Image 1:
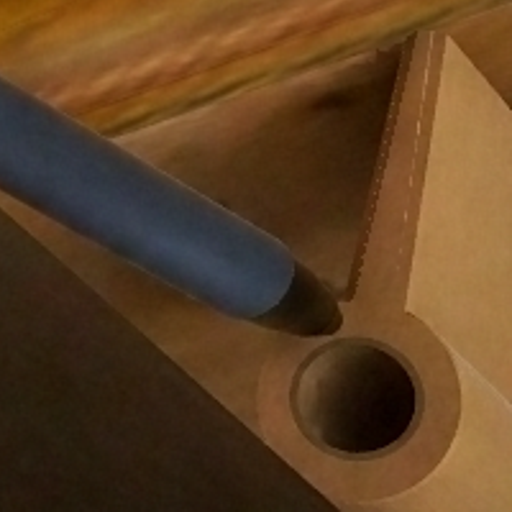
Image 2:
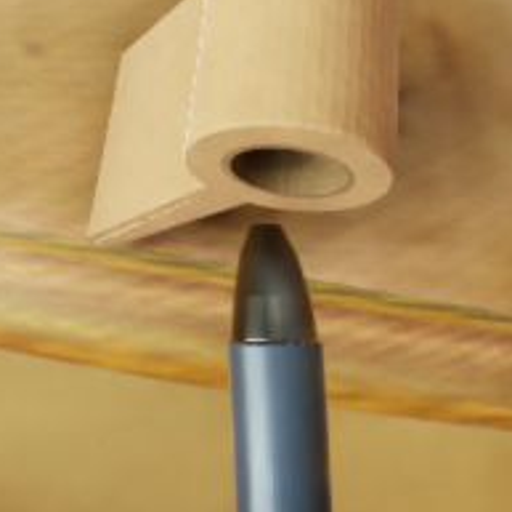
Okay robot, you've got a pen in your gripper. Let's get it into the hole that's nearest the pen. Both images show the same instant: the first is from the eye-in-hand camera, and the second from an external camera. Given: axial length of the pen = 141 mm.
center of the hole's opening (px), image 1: (355, 397)
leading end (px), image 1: (331, 322)
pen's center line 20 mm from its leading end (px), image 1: (200, 246)
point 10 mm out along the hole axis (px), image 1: (314, 362)
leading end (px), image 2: (264, 223)
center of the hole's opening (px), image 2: (288, 173)
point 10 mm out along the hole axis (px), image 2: (276, 271)
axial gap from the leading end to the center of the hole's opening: 3.1 mm
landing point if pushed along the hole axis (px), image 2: (267, 195)
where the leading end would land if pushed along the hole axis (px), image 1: (343, 333)
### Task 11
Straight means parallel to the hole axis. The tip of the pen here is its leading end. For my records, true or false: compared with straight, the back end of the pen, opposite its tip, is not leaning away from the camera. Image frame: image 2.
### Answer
False
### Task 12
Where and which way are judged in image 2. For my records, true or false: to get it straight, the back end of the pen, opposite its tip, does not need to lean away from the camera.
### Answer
True
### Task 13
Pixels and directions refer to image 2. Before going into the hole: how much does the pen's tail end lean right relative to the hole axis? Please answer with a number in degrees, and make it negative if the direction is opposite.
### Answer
13
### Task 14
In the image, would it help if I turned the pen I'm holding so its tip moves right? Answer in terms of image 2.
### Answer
Yes
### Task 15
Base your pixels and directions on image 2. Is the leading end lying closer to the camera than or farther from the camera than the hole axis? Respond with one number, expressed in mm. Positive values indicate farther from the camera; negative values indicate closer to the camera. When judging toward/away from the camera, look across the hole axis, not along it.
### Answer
6.7
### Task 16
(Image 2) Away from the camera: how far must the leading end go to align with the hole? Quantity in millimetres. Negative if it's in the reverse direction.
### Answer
-6.7
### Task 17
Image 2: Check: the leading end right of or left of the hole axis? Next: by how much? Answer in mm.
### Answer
1.8 mm left
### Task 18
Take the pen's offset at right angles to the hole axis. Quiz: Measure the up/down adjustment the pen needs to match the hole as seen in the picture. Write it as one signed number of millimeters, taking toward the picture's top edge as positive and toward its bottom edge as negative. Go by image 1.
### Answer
-6.8 mm
